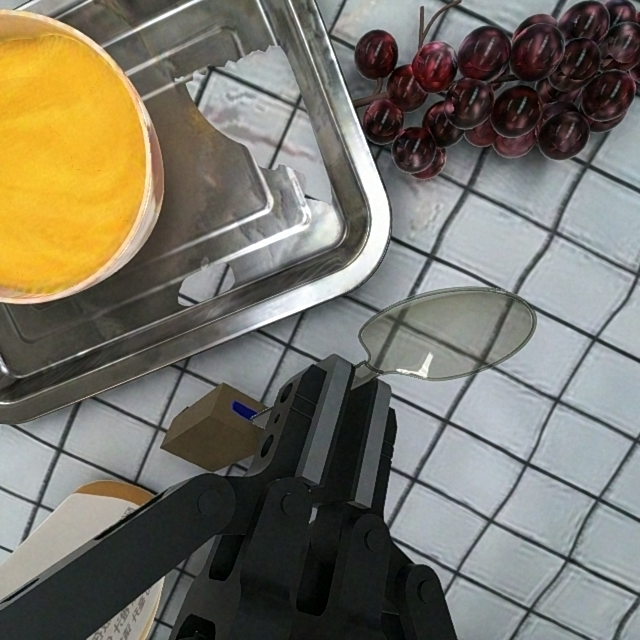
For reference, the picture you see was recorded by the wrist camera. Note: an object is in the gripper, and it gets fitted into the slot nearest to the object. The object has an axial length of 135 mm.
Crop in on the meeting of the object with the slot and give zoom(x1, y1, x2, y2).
zoom(220, 380, 320, 480)
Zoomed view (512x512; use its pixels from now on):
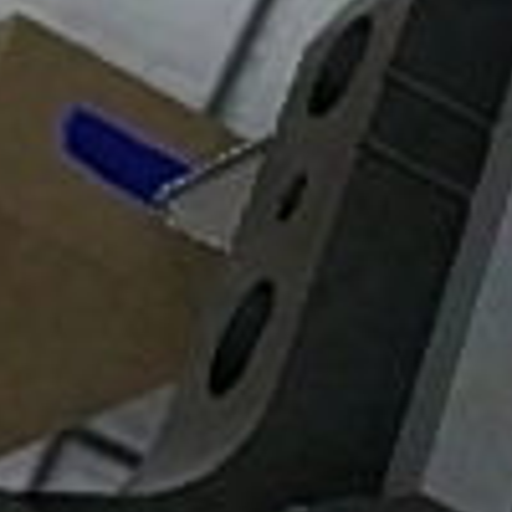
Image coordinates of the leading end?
(193, 231)
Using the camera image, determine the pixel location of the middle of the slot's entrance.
(134, 167)
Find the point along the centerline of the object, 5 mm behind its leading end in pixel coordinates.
(216, 219)
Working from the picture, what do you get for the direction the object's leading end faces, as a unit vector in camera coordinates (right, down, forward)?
[-0.49, 0.38, 0.78]
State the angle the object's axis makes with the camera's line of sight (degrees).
25°
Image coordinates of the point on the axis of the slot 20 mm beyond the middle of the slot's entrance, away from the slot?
(258, 94)
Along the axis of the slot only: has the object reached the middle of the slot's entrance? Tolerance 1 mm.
Yes
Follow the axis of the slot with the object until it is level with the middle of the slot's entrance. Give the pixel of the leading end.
(189, 233)
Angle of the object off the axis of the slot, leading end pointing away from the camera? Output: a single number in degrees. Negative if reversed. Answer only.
9
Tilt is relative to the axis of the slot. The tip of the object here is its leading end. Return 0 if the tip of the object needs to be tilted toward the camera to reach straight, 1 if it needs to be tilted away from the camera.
0
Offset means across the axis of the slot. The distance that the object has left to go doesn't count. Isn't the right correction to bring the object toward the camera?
Yes
